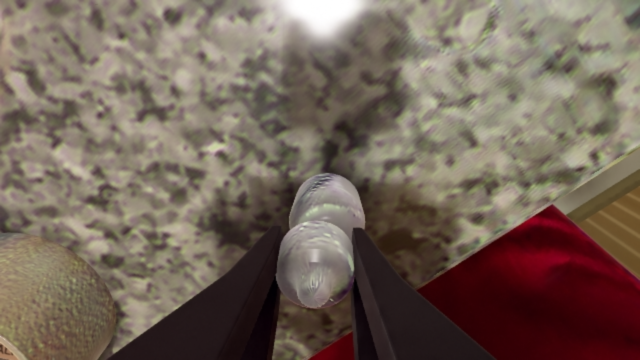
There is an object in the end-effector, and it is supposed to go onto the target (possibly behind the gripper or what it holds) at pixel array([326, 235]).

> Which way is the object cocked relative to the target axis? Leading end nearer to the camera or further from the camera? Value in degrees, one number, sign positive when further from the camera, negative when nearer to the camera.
-1
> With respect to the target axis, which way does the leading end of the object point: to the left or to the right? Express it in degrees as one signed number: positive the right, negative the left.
0
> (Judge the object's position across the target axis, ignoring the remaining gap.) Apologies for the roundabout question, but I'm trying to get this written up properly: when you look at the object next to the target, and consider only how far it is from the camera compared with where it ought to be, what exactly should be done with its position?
Move it farther from the camera
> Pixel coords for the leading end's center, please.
(316, 252)
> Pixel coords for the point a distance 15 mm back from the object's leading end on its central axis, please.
(314, 282)
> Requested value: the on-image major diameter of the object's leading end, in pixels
74
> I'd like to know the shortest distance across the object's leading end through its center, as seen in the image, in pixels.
63
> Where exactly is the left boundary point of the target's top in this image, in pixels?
(303, 233)
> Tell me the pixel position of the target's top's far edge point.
(325, 255)
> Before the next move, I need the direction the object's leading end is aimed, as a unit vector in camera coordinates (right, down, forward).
[0.03, -0.37, 0.93]
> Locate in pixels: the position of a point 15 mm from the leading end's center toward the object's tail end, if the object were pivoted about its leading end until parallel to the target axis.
(314, 281)
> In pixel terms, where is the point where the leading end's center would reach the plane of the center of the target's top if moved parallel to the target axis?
(318, 220)
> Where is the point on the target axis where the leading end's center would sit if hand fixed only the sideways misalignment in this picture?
(325, 268)
